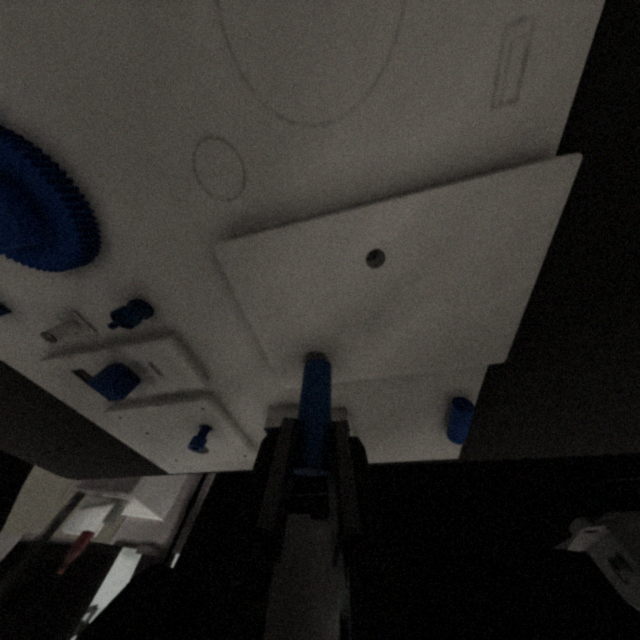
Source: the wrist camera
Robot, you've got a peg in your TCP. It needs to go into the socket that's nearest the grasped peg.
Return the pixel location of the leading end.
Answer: [317, 365]
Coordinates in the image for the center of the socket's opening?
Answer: [315, 361]
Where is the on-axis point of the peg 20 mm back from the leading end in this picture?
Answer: [315, 398]
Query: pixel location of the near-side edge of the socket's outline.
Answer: [316, 351]
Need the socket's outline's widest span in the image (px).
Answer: 25
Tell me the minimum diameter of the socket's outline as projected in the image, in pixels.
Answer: 18
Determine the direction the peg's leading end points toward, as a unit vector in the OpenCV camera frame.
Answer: [0.04, -0.67, 0.74]
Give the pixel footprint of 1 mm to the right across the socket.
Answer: 1.5
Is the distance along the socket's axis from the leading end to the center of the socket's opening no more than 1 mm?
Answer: No
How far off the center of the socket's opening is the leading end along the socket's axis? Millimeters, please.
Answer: 12.2 mm
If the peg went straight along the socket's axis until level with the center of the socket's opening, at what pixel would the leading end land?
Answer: [318, 351]
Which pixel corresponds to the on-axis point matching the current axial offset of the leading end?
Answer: [314, 375]
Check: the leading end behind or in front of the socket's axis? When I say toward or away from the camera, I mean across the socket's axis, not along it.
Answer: In front
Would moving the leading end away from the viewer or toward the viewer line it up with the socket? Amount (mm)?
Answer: 8.5 mm away
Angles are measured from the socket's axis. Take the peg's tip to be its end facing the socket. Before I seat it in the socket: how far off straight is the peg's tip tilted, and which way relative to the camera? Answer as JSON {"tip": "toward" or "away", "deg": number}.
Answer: {"tip": "toward", "deg": 10}
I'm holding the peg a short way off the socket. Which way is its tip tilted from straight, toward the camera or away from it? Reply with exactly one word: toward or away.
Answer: toward
